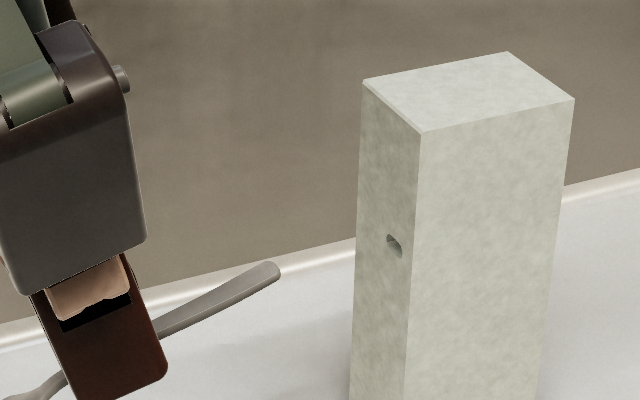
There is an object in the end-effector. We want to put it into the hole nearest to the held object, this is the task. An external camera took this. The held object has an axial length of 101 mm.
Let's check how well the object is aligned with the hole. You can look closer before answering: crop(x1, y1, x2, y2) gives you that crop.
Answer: crop(160, 80, 480, 400)
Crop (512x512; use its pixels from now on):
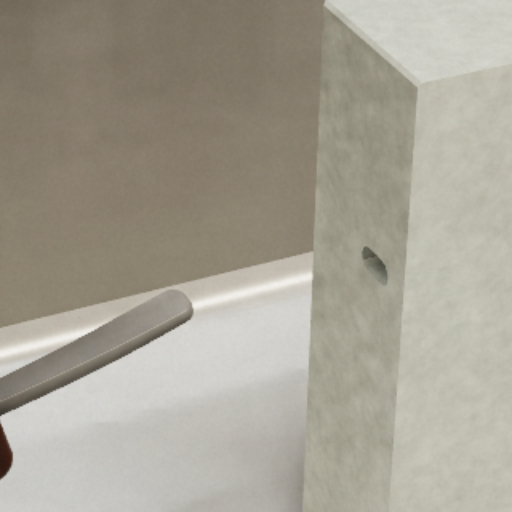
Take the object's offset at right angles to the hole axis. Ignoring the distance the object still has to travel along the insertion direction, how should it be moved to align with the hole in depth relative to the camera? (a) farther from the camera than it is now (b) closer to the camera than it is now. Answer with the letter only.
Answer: b
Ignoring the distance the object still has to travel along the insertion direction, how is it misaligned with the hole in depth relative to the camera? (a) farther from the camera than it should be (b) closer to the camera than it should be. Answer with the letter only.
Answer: a
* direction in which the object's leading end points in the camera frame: [0.86, -0.46, 0.21]
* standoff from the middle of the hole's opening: 26 mm
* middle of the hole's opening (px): (374, 265)
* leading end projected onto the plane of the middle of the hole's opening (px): (346, 260)
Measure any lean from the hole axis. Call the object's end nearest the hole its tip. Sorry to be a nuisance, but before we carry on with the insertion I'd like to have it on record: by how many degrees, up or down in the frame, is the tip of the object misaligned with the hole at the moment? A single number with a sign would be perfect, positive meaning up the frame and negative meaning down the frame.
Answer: +14°
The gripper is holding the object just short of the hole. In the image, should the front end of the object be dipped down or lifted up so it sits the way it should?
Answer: down
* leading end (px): (189, 299)
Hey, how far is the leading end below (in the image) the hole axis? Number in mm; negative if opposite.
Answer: -2
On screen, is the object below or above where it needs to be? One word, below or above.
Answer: above
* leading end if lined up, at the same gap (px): (213, 306)
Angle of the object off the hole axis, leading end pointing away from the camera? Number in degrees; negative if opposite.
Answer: -11
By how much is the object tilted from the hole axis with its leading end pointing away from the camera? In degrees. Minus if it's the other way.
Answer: -11
